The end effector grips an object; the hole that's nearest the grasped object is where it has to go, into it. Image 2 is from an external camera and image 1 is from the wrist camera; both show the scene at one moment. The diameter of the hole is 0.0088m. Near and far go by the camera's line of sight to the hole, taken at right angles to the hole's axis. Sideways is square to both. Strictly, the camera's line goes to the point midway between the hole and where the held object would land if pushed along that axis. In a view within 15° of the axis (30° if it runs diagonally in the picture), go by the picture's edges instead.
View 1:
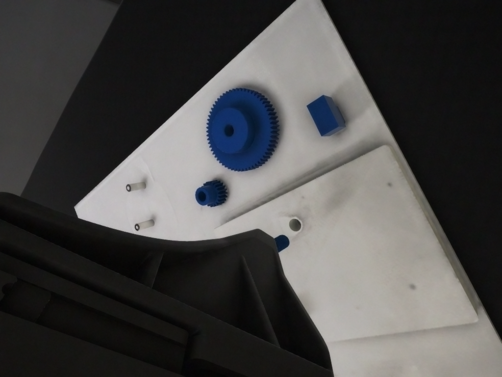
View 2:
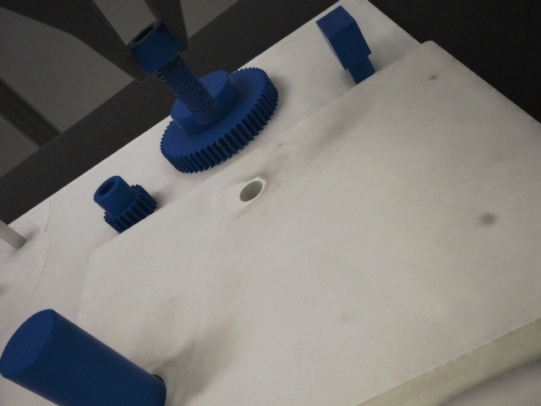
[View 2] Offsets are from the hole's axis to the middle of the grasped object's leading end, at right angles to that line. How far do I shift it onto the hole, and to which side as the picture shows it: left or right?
5.0 mm to the left

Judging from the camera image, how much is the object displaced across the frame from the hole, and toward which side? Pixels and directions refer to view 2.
5.0 mm toward the right

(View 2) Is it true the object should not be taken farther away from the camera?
No
